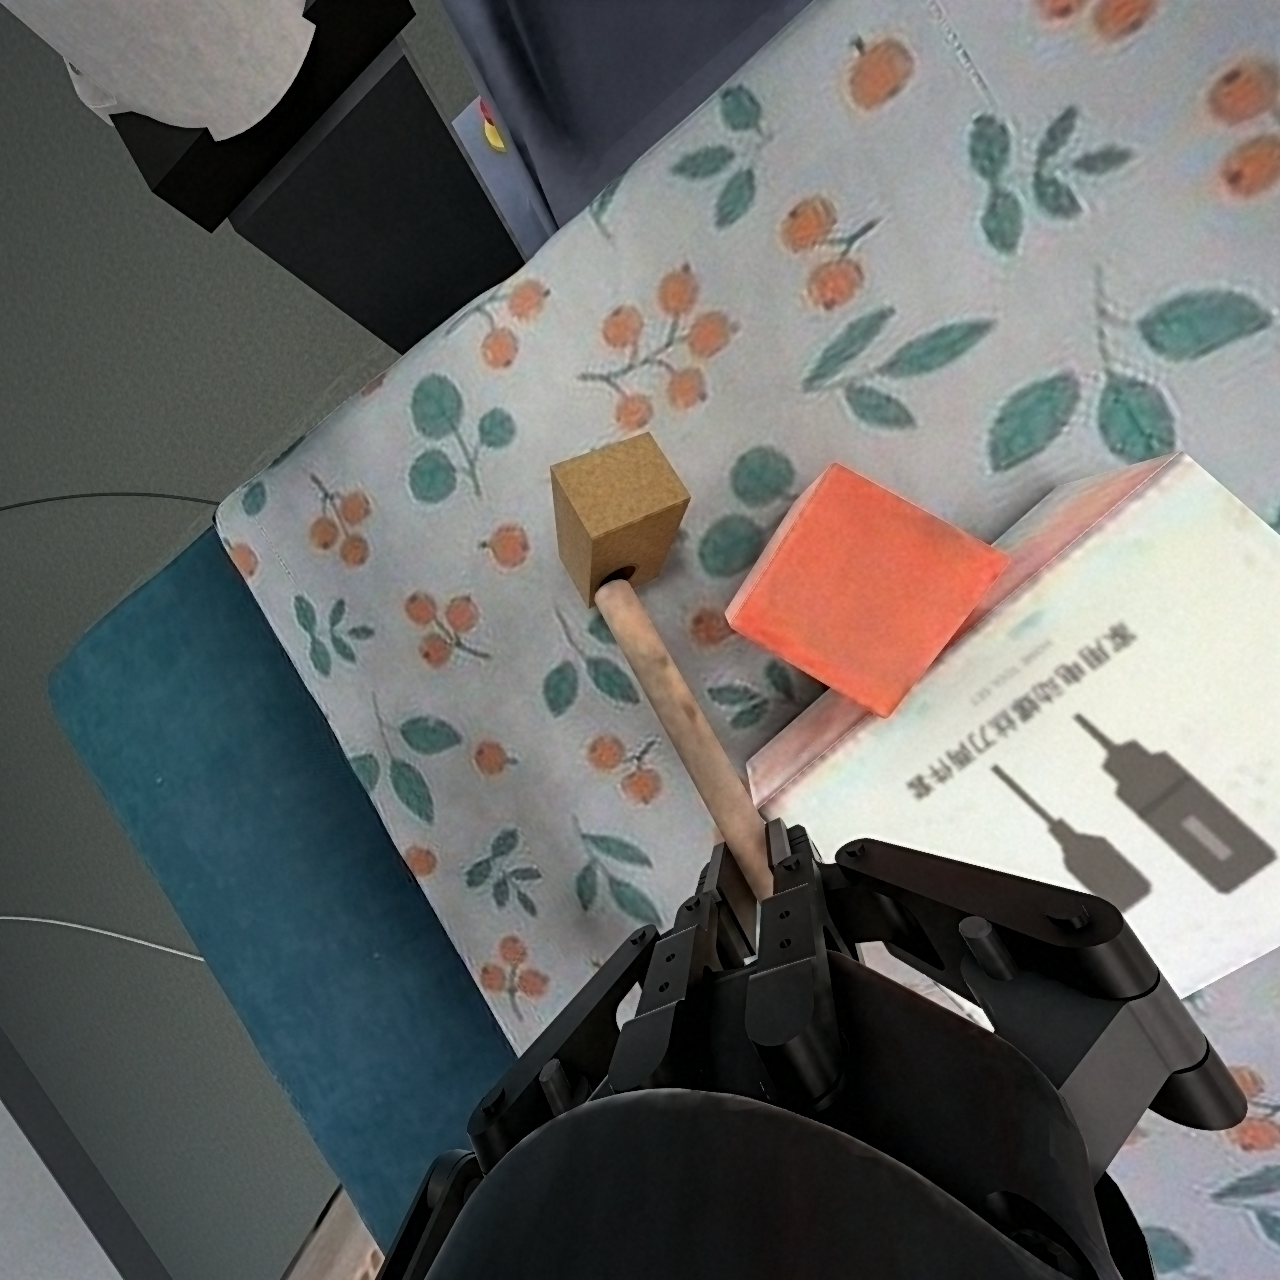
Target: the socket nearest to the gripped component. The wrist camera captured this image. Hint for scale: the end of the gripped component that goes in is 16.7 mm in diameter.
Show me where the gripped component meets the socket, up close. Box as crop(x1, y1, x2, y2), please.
crop(510, 500, 690, 680)
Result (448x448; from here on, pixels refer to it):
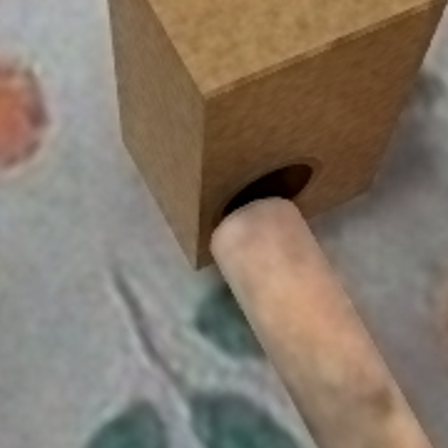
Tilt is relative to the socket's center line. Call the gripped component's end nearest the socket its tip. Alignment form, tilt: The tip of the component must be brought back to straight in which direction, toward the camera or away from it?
The tip must be brought back 3° away from the camera.
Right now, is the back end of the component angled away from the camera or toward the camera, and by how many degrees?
Away from the camera, 3 degrees
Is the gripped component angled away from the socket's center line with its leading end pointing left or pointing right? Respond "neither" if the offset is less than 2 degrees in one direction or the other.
neither
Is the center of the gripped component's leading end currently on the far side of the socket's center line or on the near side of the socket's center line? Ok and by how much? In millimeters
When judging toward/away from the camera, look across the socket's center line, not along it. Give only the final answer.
near side, 8.3 mm
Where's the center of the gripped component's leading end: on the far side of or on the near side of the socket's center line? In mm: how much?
near side, 8.3 mm
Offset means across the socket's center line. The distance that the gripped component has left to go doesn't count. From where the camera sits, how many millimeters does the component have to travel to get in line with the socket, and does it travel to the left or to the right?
5.2 mm, to the right
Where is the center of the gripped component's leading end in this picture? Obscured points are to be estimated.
[243, 210]
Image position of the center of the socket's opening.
[267, 194]
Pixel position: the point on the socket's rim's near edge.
[259, 178]
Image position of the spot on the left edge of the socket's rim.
[223, 220]
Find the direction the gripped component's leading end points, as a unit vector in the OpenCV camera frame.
[-0.48, -0.87, 0.15]
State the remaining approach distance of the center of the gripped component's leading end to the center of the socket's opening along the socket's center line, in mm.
3.4 mm
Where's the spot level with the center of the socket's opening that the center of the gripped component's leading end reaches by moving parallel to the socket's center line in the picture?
[234, 194]
